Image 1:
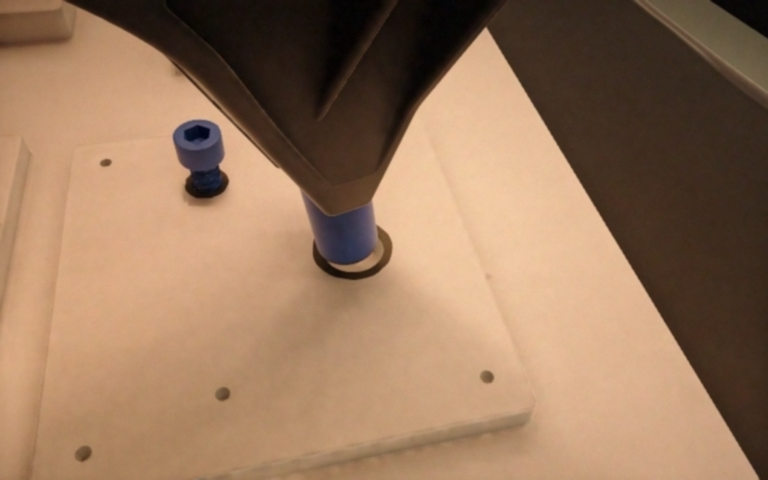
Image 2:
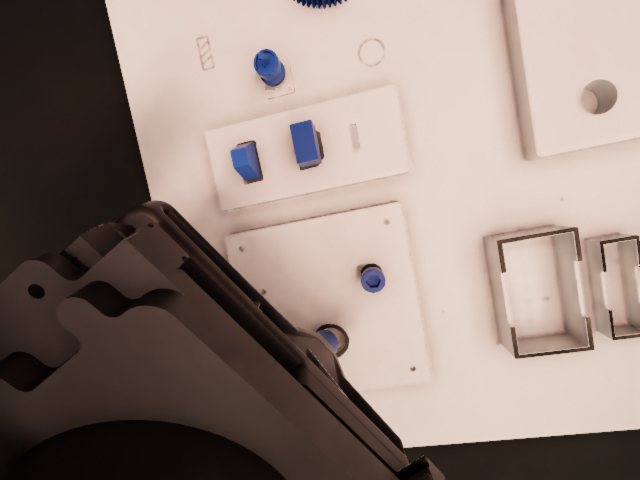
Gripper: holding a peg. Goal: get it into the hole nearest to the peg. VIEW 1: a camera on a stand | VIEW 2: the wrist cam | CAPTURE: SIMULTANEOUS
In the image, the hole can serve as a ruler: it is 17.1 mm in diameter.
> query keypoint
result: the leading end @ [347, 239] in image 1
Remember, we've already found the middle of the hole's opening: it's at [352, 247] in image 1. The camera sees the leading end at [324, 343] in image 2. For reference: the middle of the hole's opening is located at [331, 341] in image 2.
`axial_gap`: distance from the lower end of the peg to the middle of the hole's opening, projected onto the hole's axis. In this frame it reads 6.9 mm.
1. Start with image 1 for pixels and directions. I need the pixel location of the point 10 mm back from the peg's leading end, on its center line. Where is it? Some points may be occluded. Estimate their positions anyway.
[342, 217]
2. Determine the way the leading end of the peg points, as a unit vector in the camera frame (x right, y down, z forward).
[0.08, 0.56, 0.83]
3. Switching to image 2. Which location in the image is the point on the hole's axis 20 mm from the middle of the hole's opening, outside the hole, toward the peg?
[327, 355]
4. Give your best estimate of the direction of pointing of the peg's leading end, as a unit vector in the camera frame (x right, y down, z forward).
[0.23, 0.04, 0.97]
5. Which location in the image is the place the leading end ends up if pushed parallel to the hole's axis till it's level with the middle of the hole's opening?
[326, 338]
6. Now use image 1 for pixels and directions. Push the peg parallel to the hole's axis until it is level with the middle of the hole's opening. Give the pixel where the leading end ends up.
[347, 256]
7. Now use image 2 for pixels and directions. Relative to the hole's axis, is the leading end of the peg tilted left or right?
right
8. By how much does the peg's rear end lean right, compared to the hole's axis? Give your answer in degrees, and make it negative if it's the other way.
-8
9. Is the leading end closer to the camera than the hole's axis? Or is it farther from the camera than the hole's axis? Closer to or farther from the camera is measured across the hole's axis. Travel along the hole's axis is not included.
closer
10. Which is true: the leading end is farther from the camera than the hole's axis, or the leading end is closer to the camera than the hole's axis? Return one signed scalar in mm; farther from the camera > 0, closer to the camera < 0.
-0.7
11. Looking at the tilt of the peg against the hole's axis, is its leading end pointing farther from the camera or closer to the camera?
farther
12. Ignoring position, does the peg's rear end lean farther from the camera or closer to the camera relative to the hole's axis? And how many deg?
closer, 6°
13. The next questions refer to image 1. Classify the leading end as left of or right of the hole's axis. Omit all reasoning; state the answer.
left
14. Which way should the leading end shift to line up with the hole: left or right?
right
